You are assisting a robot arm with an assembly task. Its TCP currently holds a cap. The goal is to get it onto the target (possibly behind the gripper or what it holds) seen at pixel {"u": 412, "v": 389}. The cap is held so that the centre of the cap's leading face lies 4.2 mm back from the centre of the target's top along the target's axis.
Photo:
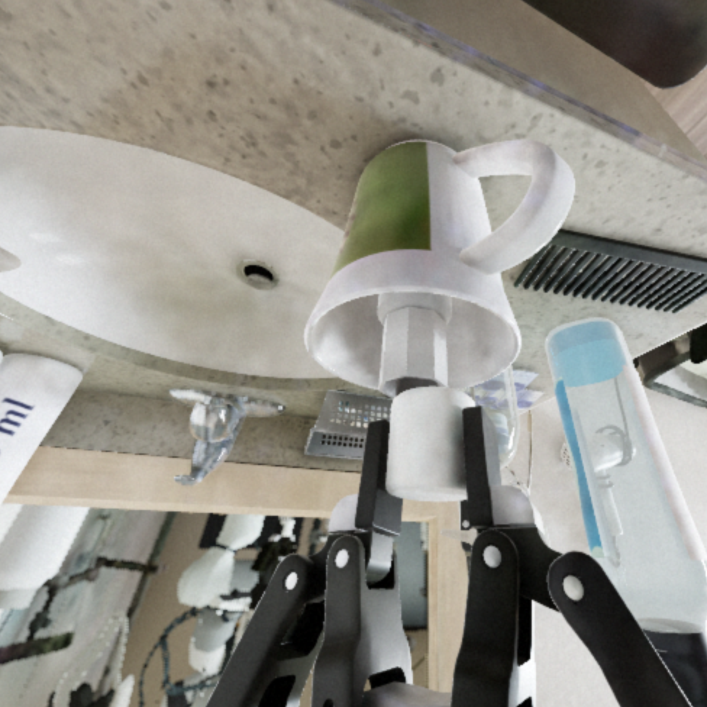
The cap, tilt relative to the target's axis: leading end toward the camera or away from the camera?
Away
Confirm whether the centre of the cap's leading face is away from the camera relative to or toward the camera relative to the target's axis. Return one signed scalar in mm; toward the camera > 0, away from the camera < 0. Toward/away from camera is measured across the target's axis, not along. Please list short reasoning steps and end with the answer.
Leading end at [433, 402], target at [412, 389]
Gap along the axis ≈ 4.2 mm
Pushed straight on, it lands at [433, 393]
Its miss has a component of 3.7 px away from the camera
Scale that way ≈ 0.92 px/mm
Offset = 3.7 / 0.92 = 4.0 mm
Answer: -4.0
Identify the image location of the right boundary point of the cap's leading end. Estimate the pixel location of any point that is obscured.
[474, 403]
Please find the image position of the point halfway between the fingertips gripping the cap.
[430, 420]
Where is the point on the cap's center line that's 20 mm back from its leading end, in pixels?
[433, 453]
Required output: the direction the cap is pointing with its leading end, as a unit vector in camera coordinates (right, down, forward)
[0.04, -0.80, 0.60]
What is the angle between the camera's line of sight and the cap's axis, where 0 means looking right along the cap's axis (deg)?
67°
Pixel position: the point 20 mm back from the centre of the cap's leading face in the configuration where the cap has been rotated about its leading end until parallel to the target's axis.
[433, 453]
